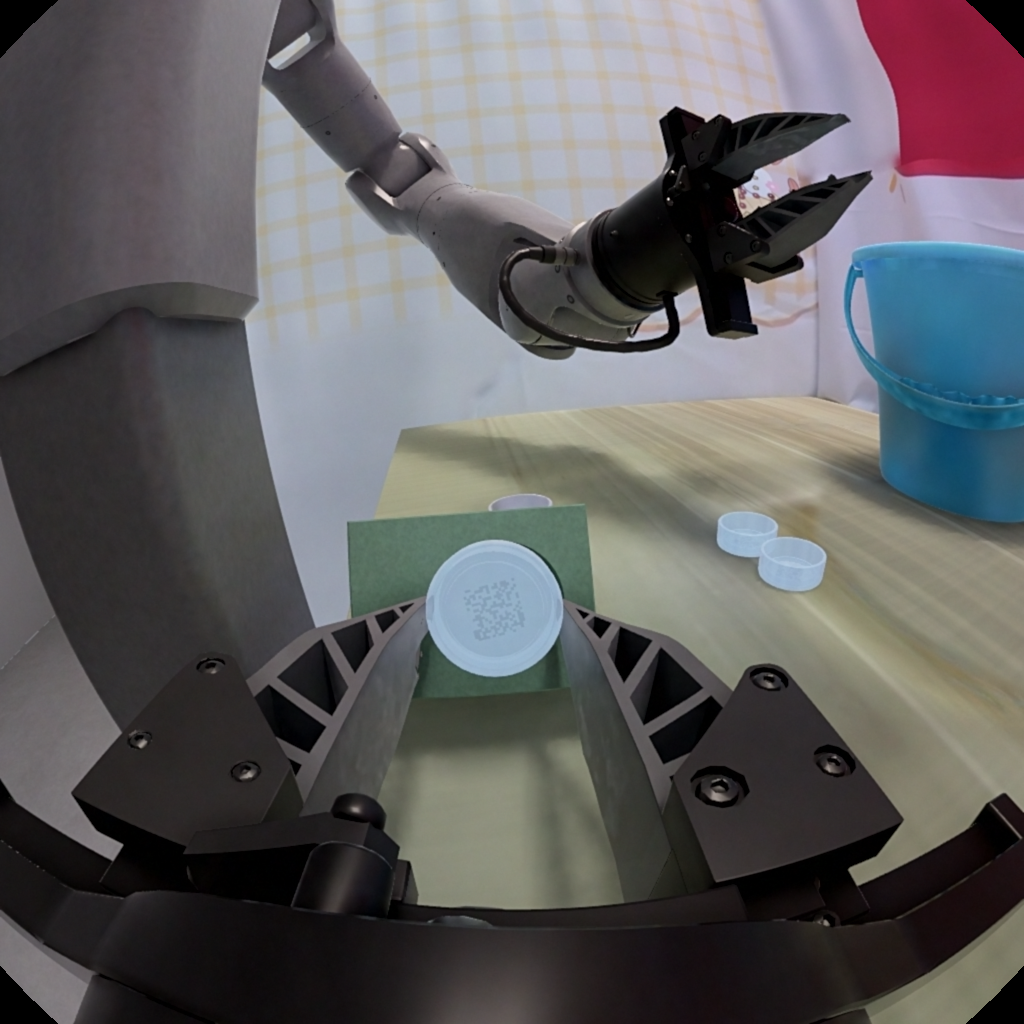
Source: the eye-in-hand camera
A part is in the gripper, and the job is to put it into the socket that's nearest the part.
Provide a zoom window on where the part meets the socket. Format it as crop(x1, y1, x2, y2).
crop(370, 500, 600, 730)
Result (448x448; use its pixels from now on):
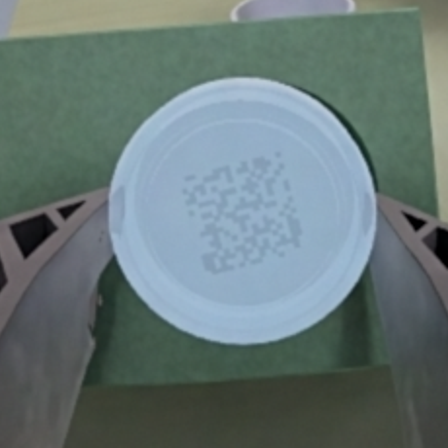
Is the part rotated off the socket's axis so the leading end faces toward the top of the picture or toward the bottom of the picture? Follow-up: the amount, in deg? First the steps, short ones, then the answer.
Leading end at (243, 201)
10 mm back along its center line: (241, 215)
If it were straight, that would be at (242, 202)
The difference has a component of 12.9 px toward the bottom of the picture
At about 8.23 px/mm, that's 12.9 / 8.23 = 1.6 mm
Its rear end leans asin(1.6 / 10) = 9° that way, so its leading end points toward the top of the picture
=> Up, 9 degrees
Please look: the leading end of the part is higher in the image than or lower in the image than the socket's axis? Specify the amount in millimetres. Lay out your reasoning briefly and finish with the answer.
Leading end at (243, 201), socket at (257, 201)
Gap along the axis ≈ 3.8 mm
Pushed straight in, it lands at (244, 200)
Its miss has a component of 0.7 px toward the top of the picture
Scale that way ≈ 7.33 px/mm
Offset = 0.7 / 7.33 = 0.1 mm
=> Higher, 0.1 mm
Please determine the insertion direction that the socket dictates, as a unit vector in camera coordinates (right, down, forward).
[-0.02, 0.17, 0.98]
